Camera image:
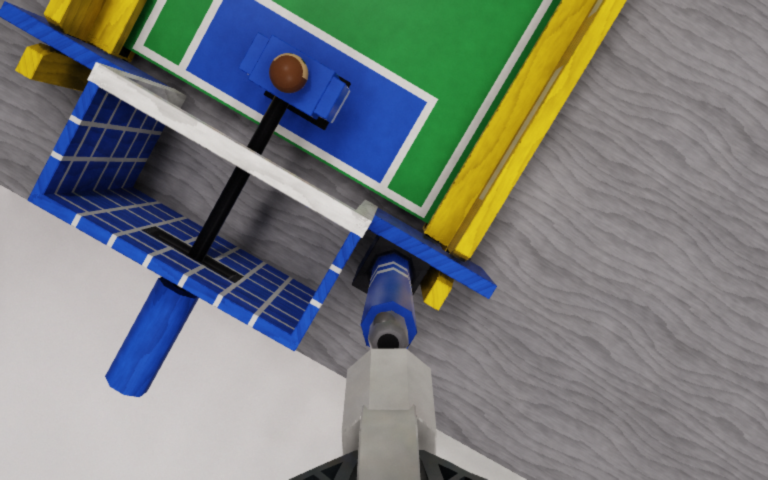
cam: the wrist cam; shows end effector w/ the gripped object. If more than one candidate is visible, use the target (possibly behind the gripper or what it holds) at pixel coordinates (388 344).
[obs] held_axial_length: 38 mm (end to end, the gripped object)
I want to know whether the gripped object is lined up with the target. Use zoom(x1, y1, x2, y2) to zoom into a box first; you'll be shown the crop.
zoom(260, 230, 510, 480)
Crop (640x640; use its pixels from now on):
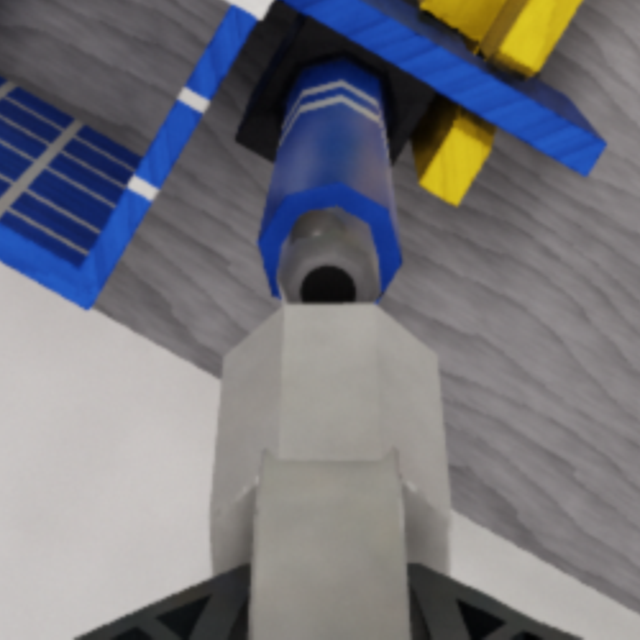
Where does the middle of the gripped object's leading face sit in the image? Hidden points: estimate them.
(330, 389)
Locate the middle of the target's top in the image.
(328, 292)
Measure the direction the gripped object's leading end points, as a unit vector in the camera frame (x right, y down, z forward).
[0.01, -0.43, 0.90]
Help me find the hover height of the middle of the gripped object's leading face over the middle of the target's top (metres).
0.0088
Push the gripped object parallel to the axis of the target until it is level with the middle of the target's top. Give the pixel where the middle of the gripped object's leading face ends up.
(331, 354)
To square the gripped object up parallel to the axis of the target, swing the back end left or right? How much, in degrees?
1° left
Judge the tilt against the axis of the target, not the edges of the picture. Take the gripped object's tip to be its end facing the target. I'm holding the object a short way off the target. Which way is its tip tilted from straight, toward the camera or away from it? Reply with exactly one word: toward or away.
toward
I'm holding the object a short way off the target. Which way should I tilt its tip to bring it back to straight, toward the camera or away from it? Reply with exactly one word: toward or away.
away
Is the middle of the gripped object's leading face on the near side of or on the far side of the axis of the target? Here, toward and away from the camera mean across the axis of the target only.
far side
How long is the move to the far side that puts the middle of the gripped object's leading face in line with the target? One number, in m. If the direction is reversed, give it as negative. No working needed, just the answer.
-0.0051
